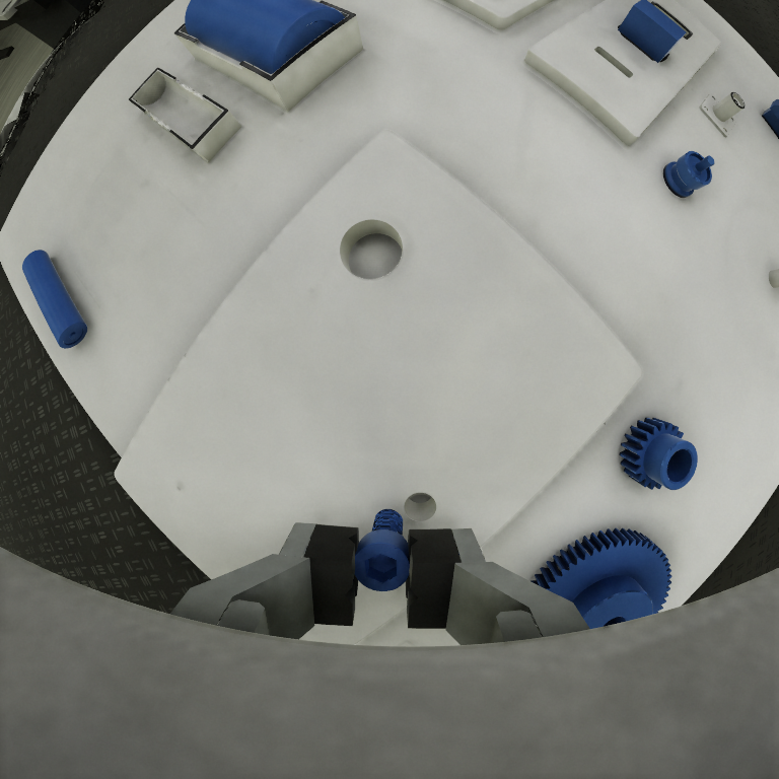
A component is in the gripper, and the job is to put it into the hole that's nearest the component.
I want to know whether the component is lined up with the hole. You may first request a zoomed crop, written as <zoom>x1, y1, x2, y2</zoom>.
<zoom>300, 460, 450, 610</zoom>
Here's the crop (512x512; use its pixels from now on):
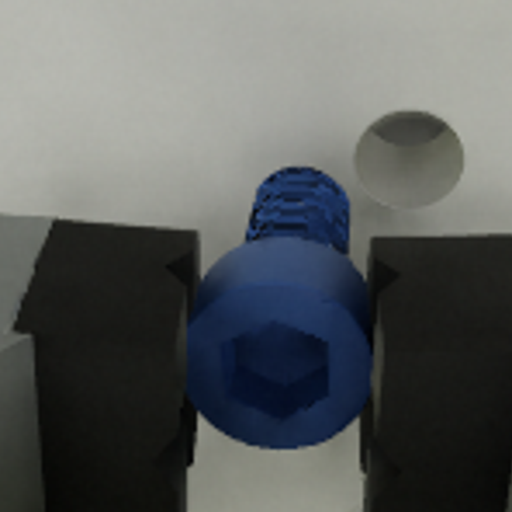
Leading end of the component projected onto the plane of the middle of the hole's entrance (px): [303, 201]
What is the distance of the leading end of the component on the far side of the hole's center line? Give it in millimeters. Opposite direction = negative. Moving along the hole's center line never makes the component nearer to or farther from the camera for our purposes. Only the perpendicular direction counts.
+4.4
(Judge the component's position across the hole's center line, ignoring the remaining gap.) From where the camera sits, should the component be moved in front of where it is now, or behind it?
in front
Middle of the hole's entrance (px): [409, 161]
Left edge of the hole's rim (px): [355, 157]
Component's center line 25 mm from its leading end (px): [280, 348]
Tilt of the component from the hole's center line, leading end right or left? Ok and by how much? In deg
0 deg
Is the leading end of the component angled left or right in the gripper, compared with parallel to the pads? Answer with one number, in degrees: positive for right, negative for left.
+3
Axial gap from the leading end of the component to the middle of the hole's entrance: 1.5 mm
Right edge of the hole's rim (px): [463, 164]
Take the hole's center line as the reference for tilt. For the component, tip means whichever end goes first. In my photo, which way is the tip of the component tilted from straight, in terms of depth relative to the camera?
Away from the camera
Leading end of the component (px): [302, 209]
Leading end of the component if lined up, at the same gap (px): [409, 168]
